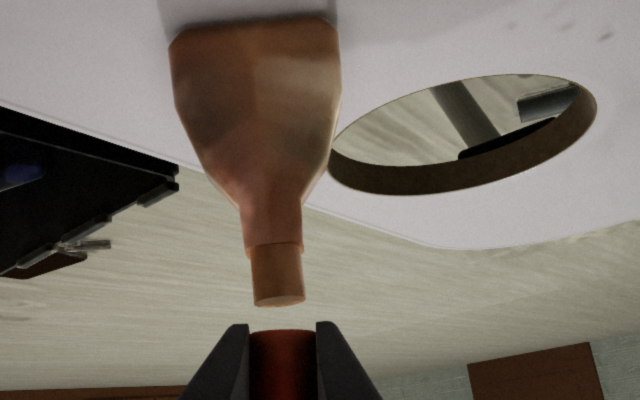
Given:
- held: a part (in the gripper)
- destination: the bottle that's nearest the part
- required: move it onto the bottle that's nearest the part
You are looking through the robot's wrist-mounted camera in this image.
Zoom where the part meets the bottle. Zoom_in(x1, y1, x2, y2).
zoom_in(220, 260, 360, 400)
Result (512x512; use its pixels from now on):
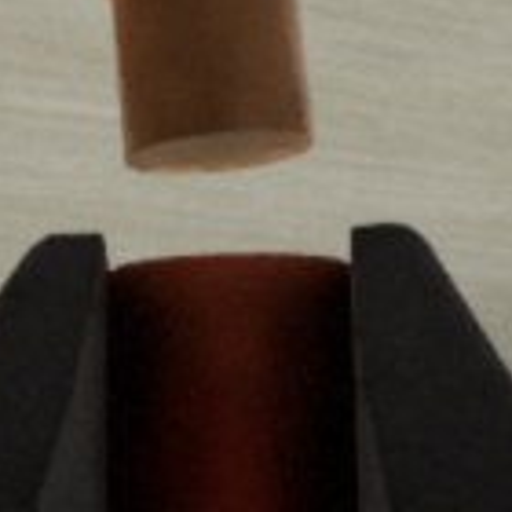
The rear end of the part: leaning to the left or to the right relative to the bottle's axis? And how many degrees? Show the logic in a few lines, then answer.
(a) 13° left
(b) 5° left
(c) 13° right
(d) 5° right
Leading end at [230, 264]
10 mm back along its center line: [233, 483]
If it were straight, that would be at [251, 482]
The difference has a component of 18.5 px to the left
At about 21.73 px/mm, that's 18.5 / 21.73 = 0.9 mm
Its rear end leans asin(0.9 / 10) = 5° that way, so its leading end points to the right
Answer: b
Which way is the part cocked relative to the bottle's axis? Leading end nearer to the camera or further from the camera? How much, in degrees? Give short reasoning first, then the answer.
If it were straight, the part would be seen about 81° from end-on
It's seen about 84° from end-on
Its rear end leans 84 - 81 = 3° further from the camera, so its leading end points nearer to the camera
Answer: Nearer, 3°
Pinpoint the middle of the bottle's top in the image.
[220, 152]
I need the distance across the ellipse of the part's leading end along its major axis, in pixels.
266 px
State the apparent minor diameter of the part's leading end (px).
27 px
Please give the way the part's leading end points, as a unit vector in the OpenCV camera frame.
[-0.03, -0.95, 0.30]
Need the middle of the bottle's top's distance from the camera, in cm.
11.4 cm
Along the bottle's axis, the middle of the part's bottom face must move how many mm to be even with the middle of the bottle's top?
5.4 mm
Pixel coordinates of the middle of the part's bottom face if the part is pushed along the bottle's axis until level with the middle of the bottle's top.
[218, 151]
